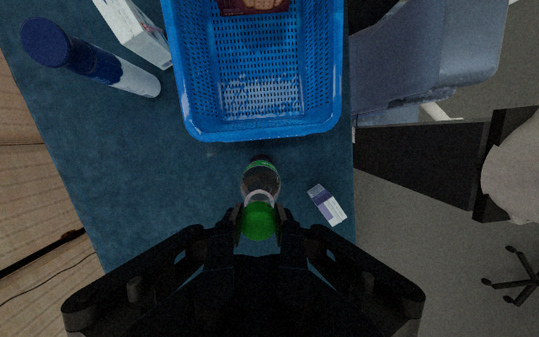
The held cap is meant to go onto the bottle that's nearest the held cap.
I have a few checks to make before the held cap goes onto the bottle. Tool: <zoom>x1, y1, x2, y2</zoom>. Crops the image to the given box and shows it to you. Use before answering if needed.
<zoom>210, 150, 310, 250</zoom>
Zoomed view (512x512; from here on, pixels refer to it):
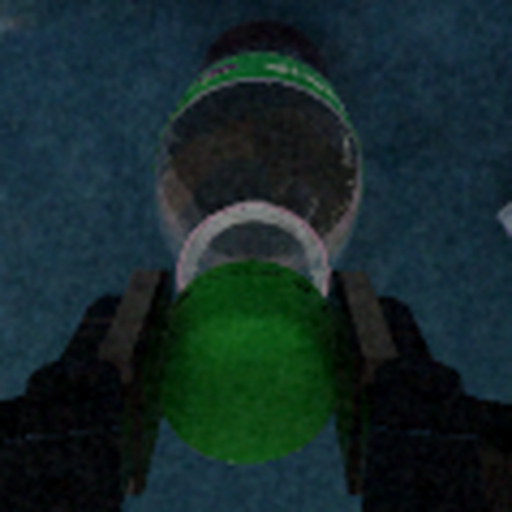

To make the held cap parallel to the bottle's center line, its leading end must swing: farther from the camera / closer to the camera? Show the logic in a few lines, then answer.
Leading end at (250,334)
10 mm back along its center line: (249,368)
If it were straight, that would be at (248,364)
The difference has a component of 4.5 px farther from the camera
At about 5.3 px/mm, that's 4.5 / 5.3 = 0.8 mm
Its back end leans asin(0.8 / 10) = 5° that way, so its leading end points closer to the camera
Answer: Farther

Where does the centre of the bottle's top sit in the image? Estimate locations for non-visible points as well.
(251,313)

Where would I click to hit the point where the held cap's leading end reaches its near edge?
(254,259)

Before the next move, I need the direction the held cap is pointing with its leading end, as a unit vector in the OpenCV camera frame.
[-0.05, -0.30, 0.95]

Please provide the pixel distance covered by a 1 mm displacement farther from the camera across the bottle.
4.6

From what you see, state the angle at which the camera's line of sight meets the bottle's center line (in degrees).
28°

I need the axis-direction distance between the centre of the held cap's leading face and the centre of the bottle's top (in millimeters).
12.3 mm

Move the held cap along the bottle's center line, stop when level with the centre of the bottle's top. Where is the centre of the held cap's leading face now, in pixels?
(252,302)
